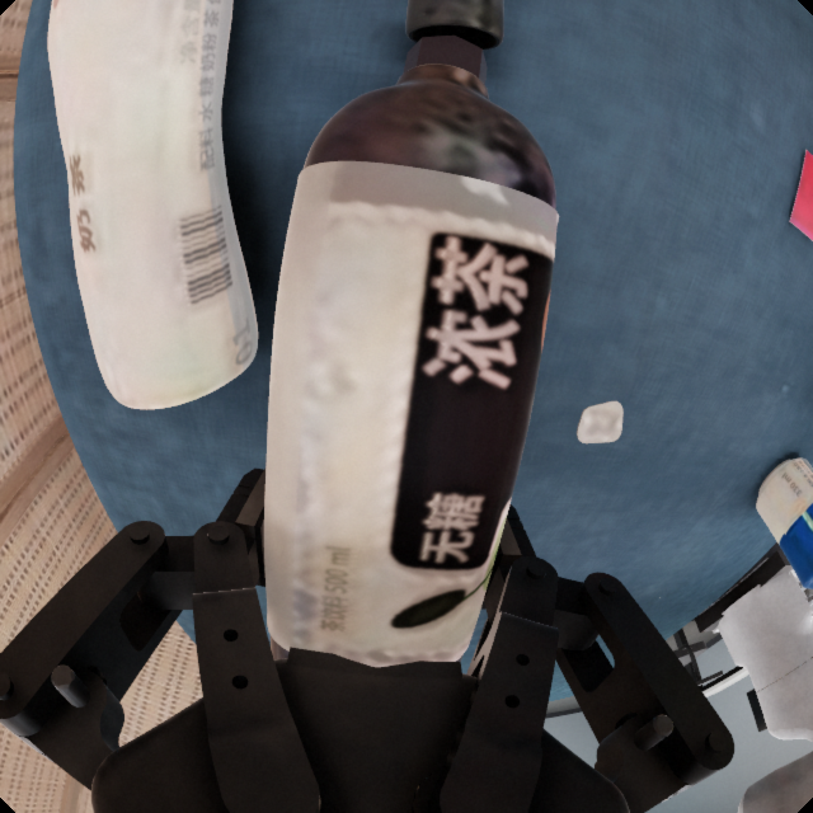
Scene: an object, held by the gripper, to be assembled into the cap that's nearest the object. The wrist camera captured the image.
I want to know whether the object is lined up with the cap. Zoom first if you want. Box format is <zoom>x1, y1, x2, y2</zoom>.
<zoom>310, 0, 640, 330</zoom>
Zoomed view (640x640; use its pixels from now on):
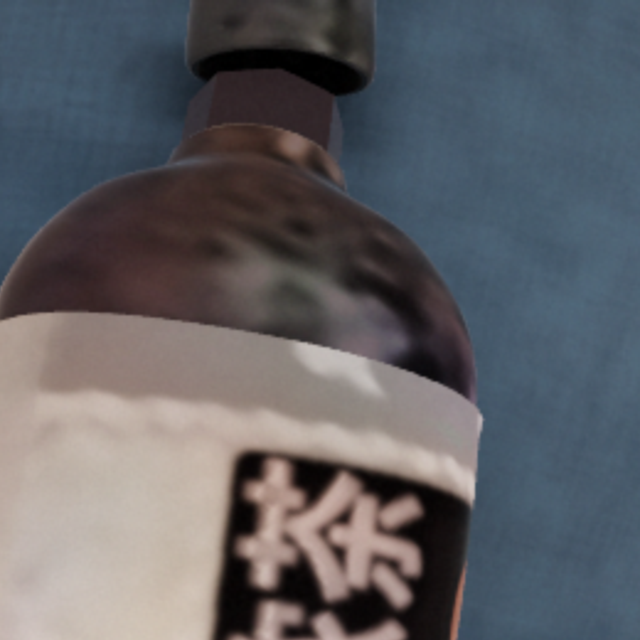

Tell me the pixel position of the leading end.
(267, 114)

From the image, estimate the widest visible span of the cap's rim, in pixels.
165 px

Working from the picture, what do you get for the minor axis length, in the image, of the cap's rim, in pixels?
48 px

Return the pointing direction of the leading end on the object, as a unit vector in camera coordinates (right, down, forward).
[0.14, -0.97, -0.20]

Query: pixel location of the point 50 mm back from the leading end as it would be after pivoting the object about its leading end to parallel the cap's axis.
(247, 414)

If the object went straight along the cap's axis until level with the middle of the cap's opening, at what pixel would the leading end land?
(269, 73)

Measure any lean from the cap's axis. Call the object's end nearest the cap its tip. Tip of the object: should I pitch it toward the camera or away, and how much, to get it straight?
Toward, 23.8°

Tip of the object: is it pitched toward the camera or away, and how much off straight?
Away, 23.8°

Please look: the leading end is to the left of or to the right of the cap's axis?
left

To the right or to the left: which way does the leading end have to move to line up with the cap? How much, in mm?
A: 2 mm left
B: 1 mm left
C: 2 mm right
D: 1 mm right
C

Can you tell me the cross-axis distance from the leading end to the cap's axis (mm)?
2 mm
